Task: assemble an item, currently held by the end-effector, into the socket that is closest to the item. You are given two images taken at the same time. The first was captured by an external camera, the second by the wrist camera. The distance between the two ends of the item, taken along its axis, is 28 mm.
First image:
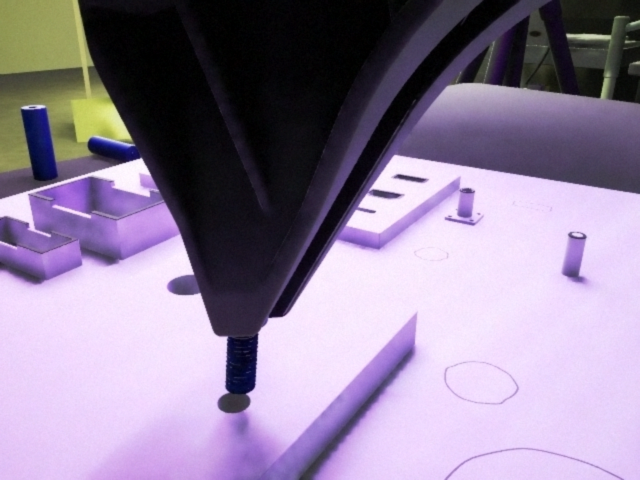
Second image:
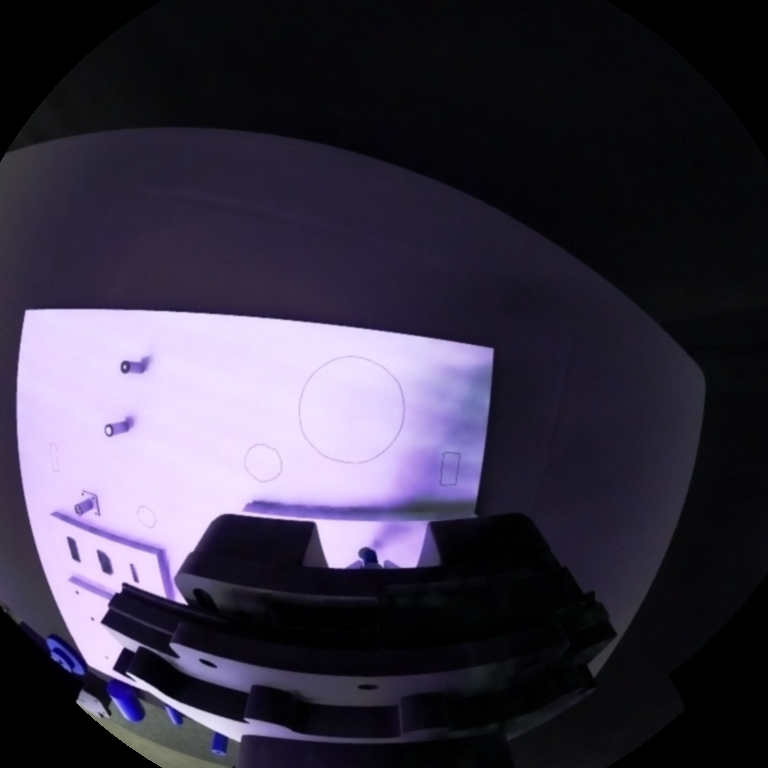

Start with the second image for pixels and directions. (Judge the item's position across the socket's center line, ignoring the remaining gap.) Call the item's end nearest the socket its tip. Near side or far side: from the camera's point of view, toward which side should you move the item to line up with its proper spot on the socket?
Far side

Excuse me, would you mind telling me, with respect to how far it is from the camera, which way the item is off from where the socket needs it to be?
Too near the camera

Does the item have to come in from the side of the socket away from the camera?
No

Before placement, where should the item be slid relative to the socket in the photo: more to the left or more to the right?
It should be slid more to the left.

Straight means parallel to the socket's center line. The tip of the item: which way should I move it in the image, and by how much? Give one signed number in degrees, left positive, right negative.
4°

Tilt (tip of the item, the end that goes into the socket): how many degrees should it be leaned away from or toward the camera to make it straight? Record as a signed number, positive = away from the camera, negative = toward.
-4°

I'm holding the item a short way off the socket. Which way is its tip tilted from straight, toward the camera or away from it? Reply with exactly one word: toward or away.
away
